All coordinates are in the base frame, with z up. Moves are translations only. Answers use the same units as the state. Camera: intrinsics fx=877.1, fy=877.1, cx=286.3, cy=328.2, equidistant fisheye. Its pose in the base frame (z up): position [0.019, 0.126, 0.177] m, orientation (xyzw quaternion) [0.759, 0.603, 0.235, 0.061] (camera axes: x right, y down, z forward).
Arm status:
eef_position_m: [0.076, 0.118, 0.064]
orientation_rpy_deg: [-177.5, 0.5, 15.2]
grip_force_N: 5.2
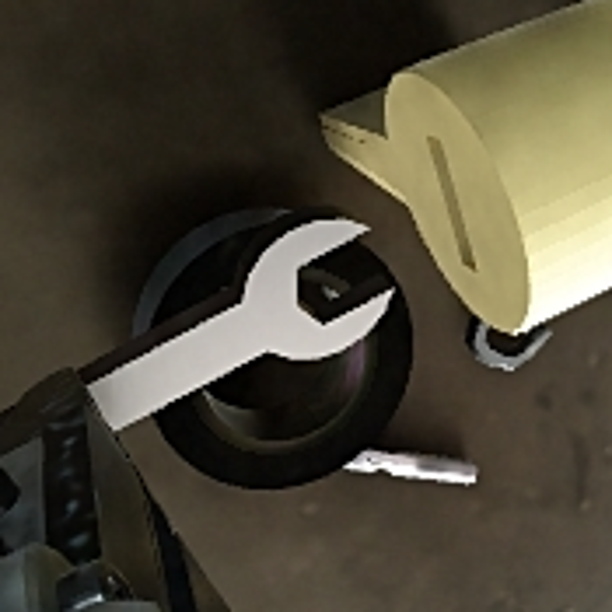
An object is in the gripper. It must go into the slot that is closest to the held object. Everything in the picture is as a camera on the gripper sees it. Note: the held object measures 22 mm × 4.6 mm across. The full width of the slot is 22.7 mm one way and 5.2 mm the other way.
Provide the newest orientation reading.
[-177.5, 0.5, 15.2]
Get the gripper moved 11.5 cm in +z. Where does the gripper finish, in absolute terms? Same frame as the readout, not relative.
[0.076, 0.118, 0.179]
